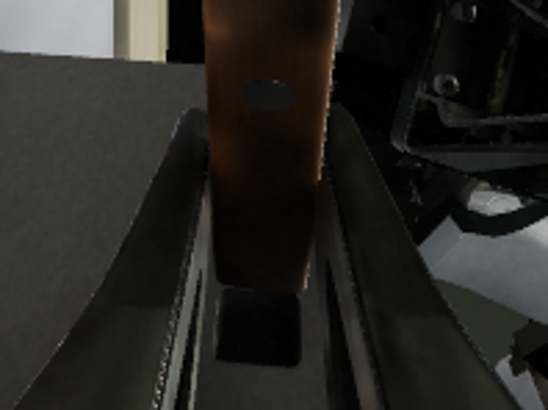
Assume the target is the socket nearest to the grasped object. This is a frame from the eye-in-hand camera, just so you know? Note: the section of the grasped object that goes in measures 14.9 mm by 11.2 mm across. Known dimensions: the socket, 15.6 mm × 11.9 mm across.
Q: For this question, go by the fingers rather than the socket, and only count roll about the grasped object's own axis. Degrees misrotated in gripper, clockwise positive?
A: +4.7°
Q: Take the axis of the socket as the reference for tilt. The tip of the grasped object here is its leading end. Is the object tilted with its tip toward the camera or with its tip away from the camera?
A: It's tilted 12.4° with its tip away from the camera.
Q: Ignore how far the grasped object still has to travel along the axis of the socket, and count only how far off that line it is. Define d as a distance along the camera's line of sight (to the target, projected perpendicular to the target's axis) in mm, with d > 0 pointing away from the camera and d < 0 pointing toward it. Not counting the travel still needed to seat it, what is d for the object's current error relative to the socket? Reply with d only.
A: 0.7
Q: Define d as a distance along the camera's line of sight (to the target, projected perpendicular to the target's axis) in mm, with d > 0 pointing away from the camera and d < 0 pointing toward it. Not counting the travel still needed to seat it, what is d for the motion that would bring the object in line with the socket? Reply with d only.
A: -0.7
